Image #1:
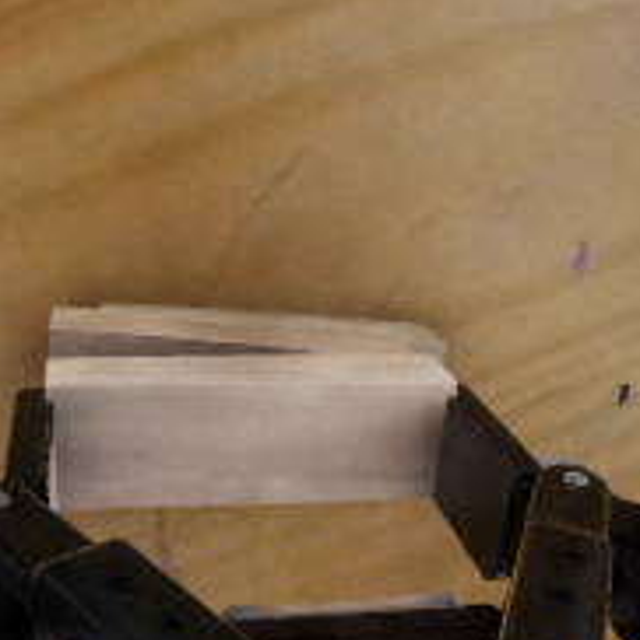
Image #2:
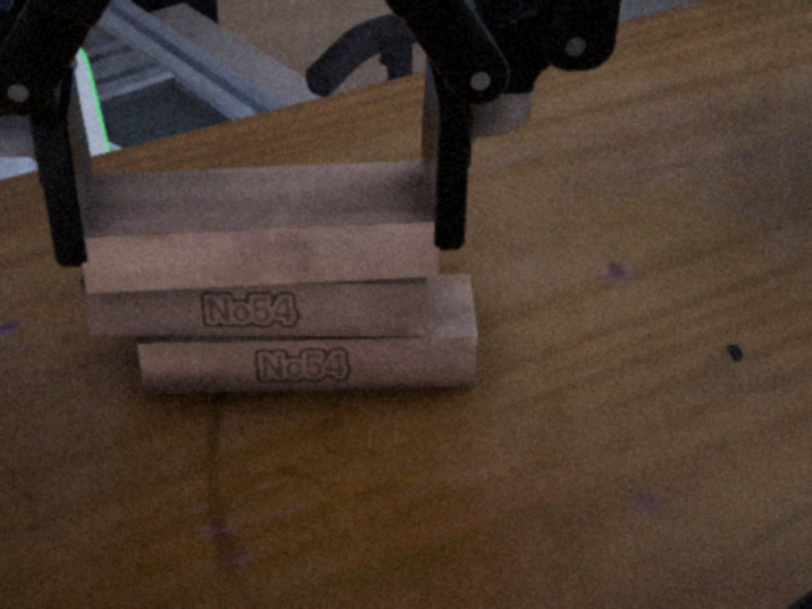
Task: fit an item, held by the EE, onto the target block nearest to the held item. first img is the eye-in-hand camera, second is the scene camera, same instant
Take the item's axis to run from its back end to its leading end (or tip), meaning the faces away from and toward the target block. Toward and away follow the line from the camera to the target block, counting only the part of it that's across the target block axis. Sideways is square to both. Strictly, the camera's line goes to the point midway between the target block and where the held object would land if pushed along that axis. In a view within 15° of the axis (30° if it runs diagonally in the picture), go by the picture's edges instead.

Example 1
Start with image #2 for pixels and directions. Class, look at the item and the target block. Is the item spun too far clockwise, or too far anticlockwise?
anticlockwise
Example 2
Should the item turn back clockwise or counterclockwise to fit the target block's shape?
clockwise
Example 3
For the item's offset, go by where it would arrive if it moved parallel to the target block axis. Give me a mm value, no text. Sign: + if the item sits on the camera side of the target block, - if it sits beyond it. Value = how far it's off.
1.8
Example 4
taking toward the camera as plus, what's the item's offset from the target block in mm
+1.8 mm
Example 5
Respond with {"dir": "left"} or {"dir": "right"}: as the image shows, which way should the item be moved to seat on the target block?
{"dir": "left"}
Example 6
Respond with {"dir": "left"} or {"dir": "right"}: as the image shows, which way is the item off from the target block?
{"dir": "right"}
